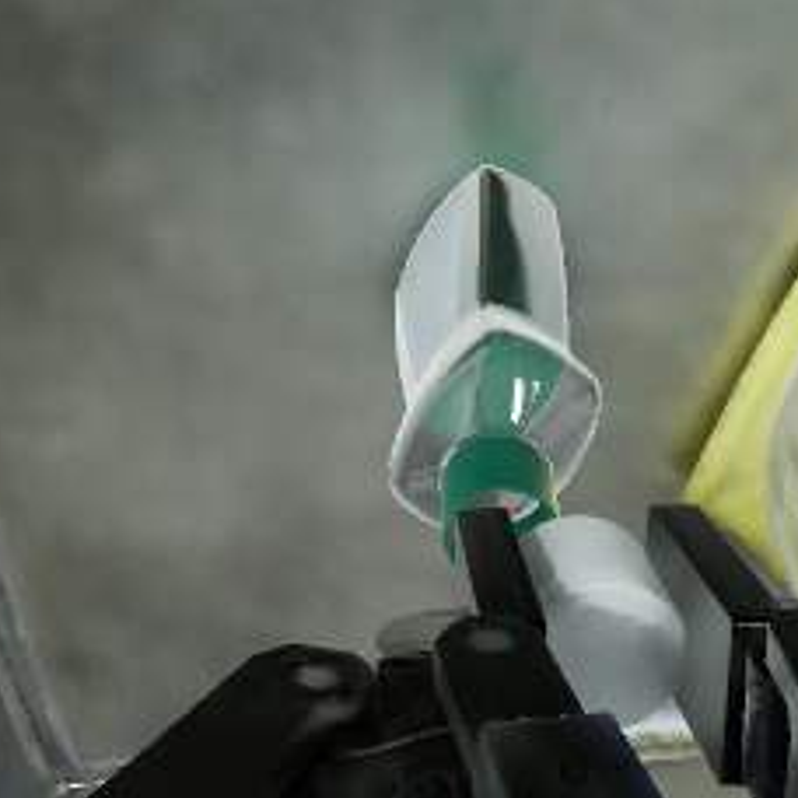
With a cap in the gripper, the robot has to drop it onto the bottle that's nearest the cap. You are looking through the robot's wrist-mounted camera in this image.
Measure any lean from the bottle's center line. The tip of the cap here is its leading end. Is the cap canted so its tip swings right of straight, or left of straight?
Left

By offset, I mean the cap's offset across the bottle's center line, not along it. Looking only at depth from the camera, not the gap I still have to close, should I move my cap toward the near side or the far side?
Toward the far side.

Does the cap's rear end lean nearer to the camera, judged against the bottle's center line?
yes

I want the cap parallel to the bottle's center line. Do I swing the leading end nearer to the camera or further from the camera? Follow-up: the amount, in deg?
nearer, 8°

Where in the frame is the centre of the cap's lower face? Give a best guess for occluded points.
[571, 588]

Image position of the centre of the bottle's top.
[502, 536]

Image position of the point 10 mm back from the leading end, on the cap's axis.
[587, 625]

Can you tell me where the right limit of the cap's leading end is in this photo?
[651, 574]

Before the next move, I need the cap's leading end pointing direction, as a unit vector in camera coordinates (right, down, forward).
[-0.07, -0.35, 0.94]

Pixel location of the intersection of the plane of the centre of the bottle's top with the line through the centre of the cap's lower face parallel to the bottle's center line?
[551, 471]

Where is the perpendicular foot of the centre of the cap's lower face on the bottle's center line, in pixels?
[514, 658]

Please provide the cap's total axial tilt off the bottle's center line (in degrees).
10°
